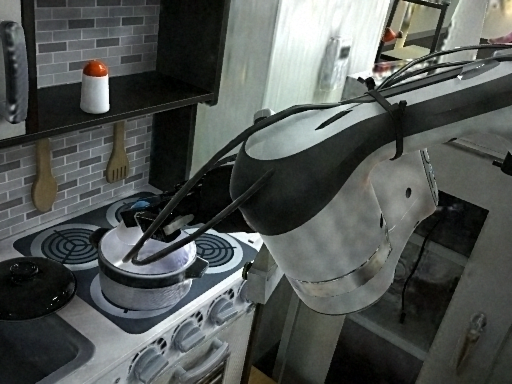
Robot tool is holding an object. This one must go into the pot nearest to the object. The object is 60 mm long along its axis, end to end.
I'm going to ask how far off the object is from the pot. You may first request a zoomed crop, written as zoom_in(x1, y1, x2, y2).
zoom_in(60, 160, 270, 370)
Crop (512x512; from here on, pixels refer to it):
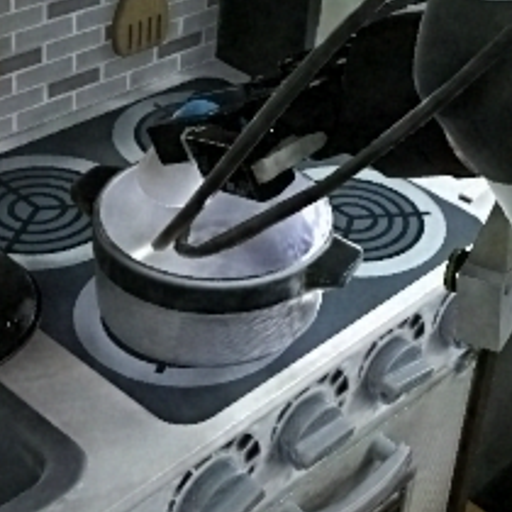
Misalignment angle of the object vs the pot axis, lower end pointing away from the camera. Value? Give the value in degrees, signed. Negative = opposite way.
17
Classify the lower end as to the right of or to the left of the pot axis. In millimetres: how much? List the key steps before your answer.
Lower end at (165, 182), pot at (216, 209)
Gap along the axis ≈ 8.4 mm
Pushed straight in, it lands at (165, 196)
Its miss has a component of 51.9 px to the left
Scale that way ≈ 1.96 px/mm
Offset = 51.9 / 1.96 = 26.5 mm
Final answer: Left, 26.5 mm
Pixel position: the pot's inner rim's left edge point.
(100, 205)
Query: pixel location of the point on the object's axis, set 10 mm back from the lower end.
(173, 171)
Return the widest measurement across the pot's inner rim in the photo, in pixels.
226 px
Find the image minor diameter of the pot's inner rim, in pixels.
126 px
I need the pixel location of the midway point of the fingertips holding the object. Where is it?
(177, 128)
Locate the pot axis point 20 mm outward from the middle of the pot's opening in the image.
(218, 177)
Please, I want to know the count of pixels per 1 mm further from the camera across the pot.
1.1
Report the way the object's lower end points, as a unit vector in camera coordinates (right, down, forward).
[-0.52, 0.63, 0.57]
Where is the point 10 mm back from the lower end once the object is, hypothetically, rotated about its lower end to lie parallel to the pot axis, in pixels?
(166, 166)
